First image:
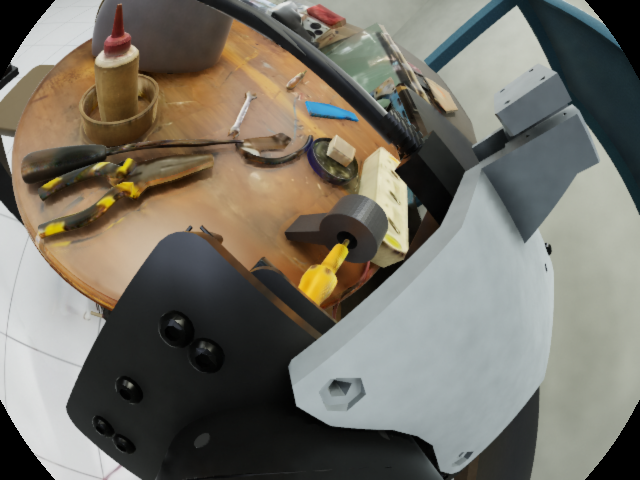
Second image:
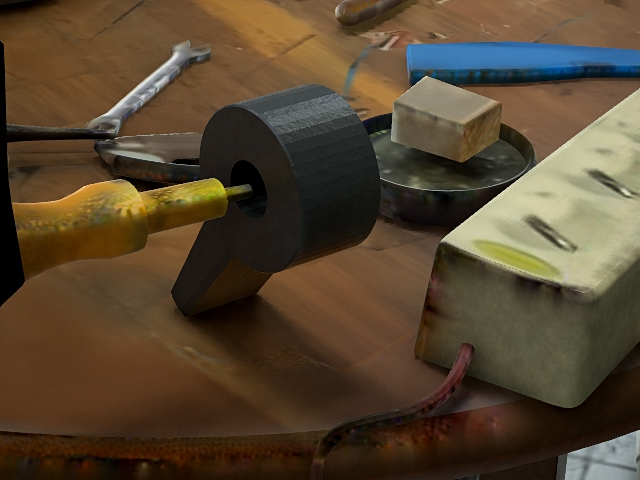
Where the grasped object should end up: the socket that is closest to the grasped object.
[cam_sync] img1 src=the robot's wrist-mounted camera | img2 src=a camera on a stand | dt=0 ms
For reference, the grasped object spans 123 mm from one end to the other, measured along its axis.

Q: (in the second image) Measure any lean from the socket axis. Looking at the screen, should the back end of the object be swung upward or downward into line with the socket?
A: downward
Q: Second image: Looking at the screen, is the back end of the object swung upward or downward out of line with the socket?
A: upward
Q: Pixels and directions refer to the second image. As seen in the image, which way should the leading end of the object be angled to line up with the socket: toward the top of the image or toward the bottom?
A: top
